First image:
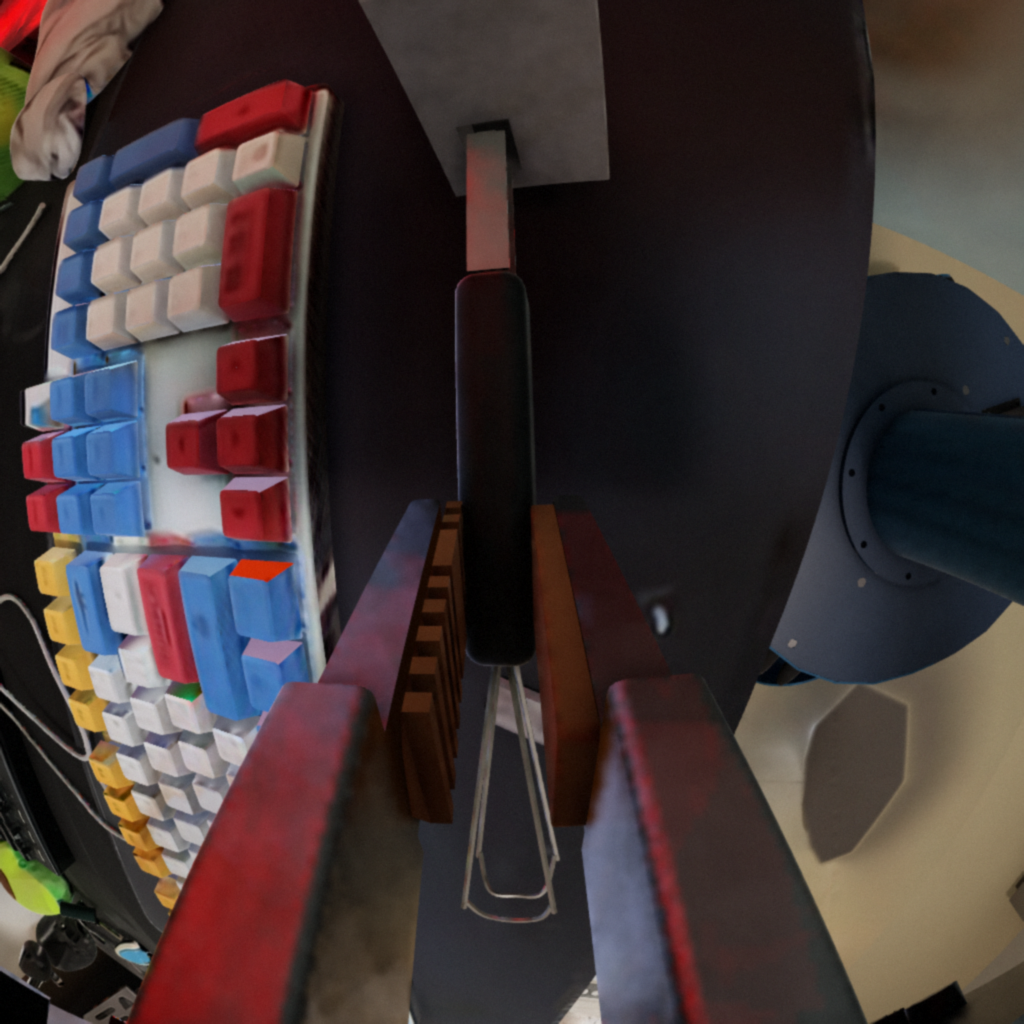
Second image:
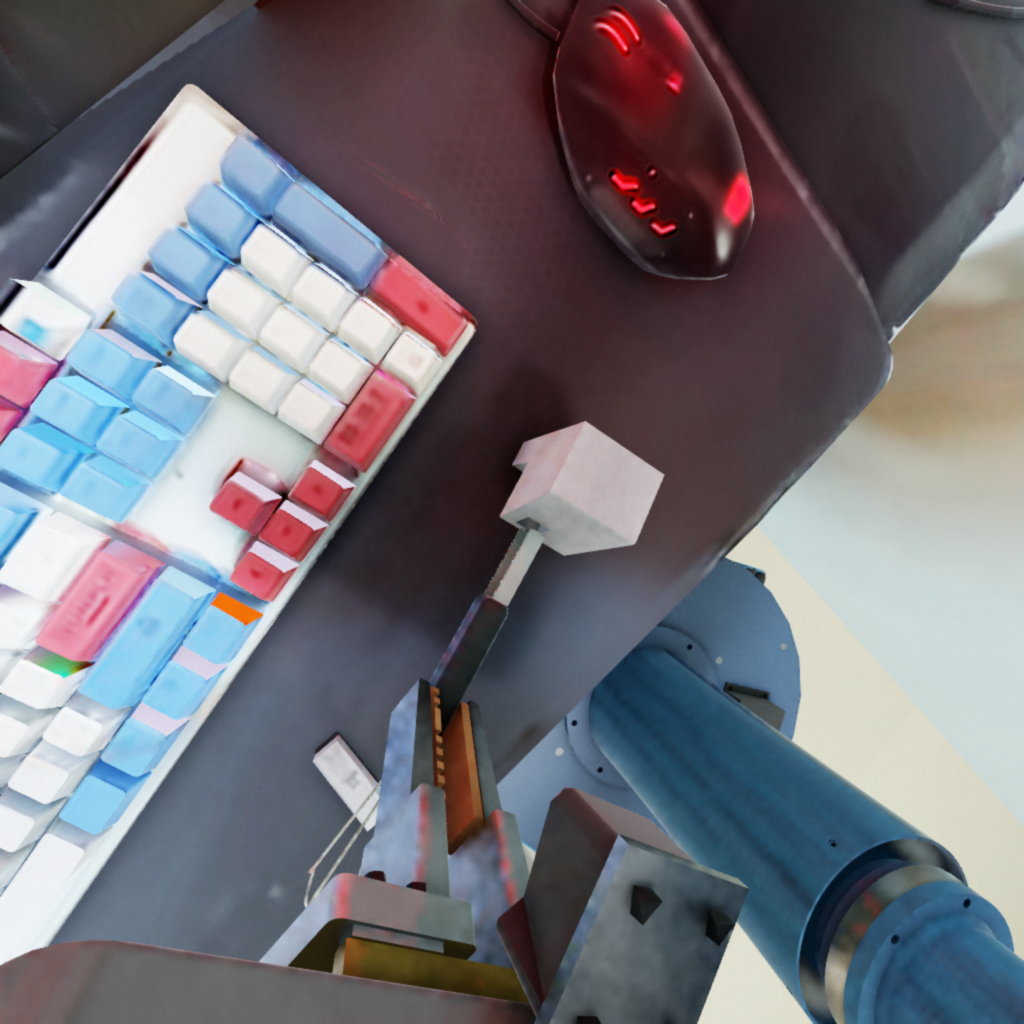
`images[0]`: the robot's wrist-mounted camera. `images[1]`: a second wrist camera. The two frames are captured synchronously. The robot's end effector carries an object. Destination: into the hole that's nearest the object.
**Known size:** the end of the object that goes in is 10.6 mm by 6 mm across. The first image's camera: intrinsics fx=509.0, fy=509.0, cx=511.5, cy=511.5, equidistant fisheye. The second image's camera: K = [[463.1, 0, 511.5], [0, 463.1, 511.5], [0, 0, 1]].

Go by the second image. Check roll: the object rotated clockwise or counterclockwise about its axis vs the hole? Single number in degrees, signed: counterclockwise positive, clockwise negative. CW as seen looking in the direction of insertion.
-4
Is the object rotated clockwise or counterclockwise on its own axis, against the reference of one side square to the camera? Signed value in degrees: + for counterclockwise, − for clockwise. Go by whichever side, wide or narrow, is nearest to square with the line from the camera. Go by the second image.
-19
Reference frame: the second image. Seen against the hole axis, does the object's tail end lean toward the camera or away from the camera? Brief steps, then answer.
If it were straight, the object would be seen about 74° from end-on
It's seen about 80° from end-on
Its tail end leans 80 - 74 = 6° away from the camera, so its leading end points toward the camera
Answer: away
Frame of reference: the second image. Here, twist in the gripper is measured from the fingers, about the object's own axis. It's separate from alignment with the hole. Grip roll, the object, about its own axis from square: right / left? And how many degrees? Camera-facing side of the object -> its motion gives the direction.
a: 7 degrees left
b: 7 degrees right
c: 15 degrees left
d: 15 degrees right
a
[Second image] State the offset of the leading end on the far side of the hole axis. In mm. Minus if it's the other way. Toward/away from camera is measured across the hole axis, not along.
-1.9
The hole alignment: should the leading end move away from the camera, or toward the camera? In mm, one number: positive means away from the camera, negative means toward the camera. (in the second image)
+1.9
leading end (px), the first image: [490, 149]
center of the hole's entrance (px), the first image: [490, 148]
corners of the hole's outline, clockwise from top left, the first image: [455, 127], [508, 118], [522, 169], [474, 176]
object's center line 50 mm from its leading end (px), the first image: [497, 438]
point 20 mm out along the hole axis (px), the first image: [490, 235]
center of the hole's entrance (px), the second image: [532, 525]
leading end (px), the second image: [532, 531]
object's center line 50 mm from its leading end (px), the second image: [460, 663]
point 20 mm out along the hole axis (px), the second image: [506, 576]
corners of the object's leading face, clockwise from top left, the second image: [520, 526], [531, 527], [545, 536], [534, 535]
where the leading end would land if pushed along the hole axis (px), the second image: [535, 525]
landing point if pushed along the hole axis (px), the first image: [490, 140]
